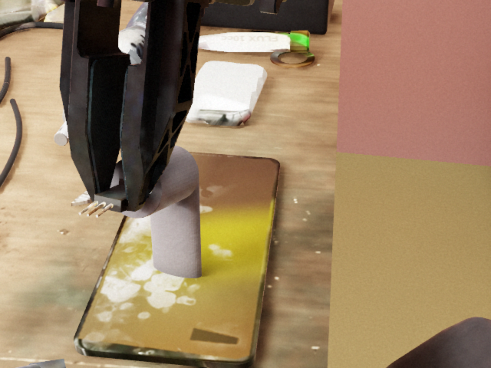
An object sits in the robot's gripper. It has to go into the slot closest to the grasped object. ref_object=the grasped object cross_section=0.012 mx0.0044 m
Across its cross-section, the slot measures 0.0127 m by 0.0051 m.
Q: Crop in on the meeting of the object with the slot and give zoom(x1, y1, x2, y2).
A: zoom(80, 150, 180, 250)
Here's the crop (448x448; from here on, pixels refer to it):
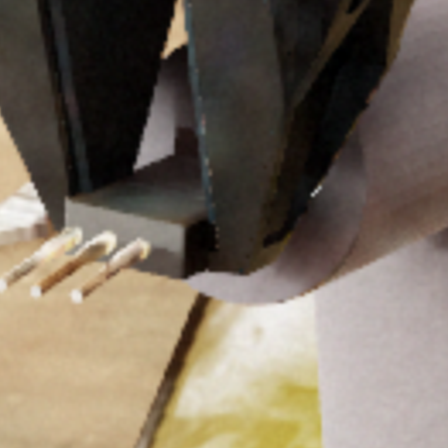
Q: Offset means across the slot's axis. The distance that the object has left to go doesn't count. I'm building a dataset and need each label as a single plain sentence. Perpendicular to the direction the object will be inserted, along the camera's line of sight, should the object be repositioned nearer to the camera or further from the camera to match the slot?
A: It should be repositioned nearer to the camera.
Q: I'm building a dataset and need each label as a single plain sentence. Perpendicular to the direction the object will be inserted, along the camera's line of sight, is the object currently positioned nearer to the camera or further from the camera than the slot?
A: It is positioned further from the camera.
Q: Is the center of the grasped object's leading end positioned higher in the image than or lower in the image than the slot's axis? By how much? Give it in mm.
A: 1 mm lower
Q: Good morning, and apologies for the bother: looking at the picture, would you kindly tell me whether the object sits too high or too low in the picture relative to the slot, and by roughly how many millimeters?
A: Too low, by 1 mm
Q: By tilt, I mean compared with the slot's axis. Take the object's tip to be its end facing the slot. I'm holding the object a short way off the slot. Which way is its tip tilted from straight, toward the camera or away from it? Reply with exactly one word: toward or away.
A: toward
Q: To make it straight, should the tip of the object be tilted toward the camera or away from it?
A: The tip should be tilted 3° away from the camera.
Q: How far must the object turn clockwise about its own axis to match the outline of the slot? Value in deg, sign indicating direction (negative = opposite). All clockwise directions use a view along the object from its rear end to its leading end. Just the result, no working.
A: 0
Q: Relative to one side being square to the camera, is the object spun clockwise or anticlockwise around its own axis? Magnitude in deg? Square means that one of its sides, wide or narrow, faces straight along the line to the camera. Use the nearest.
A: 34 deg clockwise
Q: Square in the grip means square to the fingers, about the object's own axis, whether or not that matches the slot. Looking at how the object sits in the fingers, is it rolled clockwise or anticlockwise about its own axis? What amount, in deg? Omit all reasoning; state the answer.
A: 0 deg
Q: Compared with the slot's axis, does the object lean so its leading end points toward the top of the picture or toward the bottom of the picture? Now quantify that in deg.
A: 2 deg up
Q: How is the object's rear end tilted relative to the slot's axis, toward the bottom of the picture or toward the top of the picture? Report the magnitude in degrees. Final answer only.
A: 2 deg down
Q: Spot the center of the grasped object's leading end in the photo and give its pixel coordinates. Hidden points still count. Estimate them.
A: [234, 192]
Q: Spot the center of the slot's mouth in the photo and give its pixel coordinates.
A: [241, 170]
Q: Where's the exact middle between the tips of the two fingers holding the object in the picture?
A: [165, 257]
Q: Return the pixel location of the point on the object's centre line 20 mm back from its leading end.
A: [112, 251]
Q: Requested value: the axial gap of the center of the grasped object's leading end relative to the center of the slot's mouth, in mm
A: 1
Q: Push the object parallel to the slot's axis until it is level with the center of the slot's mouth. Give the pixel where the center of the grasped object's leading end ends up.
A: [240, 189]
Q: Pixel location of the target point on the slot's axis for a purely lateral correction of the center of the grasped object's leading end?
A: [235, 173]
